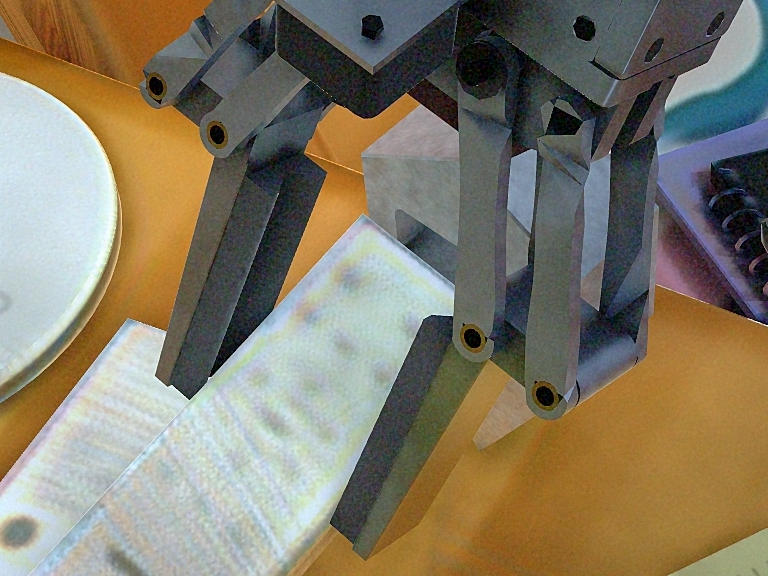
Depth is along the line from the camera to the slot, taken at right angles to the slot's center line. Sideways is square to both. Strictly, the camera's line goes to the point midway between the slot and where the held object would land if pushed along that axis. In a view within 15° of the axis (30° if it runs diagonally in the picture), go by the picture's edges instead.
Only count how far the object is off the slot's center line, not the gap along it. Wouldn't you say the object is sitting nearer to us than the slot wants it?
No

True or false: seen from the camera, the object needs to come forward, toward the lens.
True

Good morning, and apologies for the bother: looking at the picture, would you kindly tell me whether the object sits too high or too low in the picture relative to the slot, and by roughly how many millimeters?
Too high, by 4.6 mm

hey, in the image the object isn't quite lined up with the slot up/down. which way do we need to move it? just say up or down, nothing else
down

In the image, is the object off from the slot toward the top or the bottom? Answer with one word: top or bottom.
top

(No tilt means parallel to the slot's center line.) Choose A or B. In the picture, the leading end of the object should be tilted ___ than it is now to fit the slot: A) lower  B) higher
A

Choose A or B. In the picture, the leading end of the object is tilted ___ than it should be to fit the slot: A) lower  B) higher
B

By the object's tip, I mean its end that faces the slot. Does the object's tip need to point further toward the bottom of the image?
Yes

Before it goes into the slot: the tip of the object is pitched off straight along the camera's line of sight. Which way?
Toward the lens
